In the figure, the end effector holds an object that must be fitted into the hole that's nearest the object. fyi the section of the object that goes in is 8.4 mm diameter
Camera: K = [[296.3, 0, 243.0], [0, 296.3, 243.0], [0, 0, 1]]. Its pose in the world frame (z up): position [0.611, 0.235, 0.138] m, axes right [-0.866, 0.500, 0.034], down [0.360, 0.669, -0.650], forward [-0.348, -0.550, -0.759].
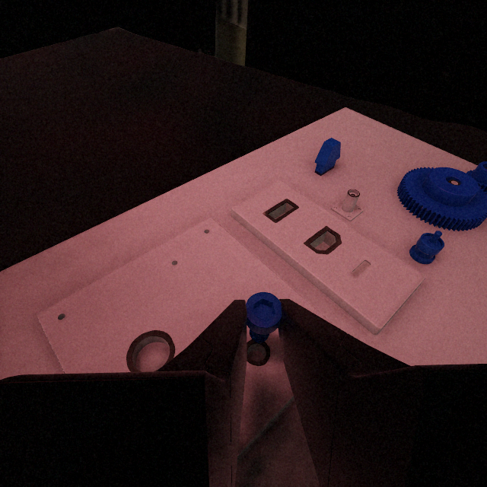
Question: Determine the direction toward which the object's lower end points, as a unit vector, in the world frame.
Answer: [-0.09, -0.11, -0.99]
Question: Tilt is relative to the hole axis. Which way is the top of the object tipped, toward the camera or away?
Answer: toward
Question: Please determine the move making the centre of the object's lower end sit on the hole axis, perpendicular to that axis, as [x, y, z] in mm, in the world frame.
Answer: [-0.1, 0.7, 0.0]
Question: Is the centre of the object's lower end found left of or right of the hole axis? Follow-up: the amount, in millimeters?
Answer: left, 1 mm
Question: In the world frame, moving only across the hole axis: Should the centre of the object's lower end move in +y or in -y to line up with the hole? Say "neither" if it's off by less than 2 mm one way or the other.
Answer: neither
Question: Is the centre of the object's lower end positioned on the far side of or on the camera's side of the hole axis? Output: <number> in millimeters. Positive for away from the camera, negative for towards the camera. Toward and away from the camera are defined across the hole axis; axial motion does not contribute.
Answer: 0
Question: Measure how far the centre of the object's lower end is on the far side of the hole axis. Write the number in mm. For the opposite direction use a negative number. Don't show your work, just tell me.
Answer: 0
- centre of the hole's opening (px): (256, 351)
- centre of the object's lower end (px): (259, 332)
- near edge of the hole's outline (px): (255, 361)
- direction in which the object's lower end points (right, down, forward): [-0.02, 0.54, 0.84]
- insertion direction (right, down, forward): [-0.03, 0.65, 0.76]
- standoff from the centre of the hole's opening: 20 mm
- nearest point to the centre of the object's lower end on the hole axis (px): (260, 334)
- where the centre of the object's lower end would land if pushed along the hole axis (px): (255, 350)
